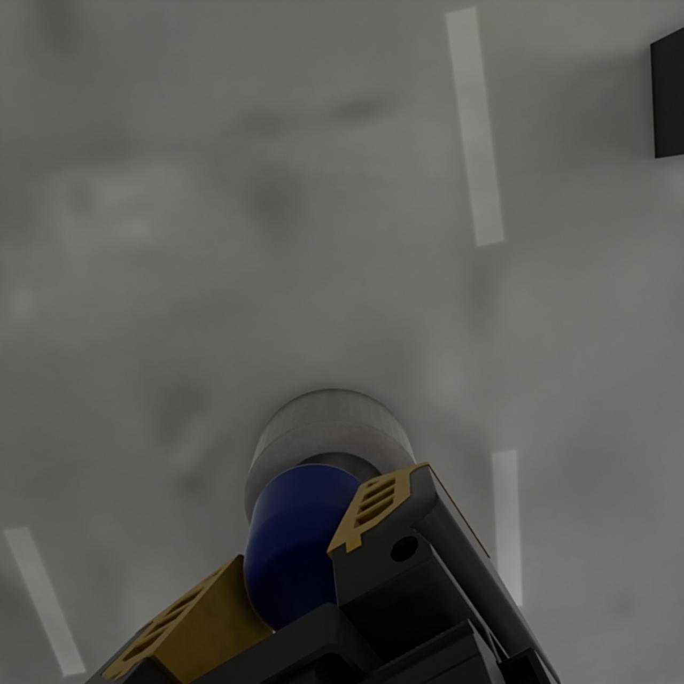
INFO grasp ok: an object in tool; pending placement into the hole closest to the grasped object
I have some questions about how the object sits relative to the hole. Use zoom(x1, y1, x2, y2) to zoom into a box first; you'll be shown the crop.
zoom(160, 374, 470, 684)
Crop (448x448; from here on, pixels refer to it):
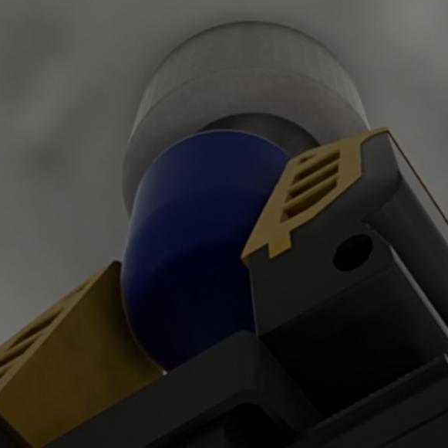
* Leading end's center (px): (223,205)
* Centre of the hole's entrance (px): (252,186)
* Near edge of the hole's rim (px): (253,112)
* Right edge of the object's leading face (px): (309,204)
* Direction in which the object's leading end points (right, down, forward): [-0.05, -0.25, 0.97]
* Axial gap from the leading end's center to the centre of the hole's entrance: 17 mm
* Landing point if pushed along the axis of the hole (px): (225,169)
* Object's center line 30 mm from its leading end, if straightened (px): (219,288)

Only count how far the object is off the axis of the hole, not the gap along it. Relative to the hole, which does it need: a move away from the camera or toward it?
away

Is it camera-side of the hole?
Yes.

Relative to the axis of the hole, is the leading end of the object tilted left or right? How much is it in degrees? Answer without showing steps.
Left, 1.6°

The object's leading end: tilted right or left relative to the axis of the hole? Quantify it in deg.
Left, 1.6°

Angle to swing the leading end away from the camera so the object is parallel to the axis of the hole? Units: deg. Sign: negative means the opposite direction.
-0.3

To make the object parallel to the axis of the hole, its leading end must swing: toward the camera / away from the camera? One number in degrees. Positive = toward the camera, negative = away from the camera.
0.3
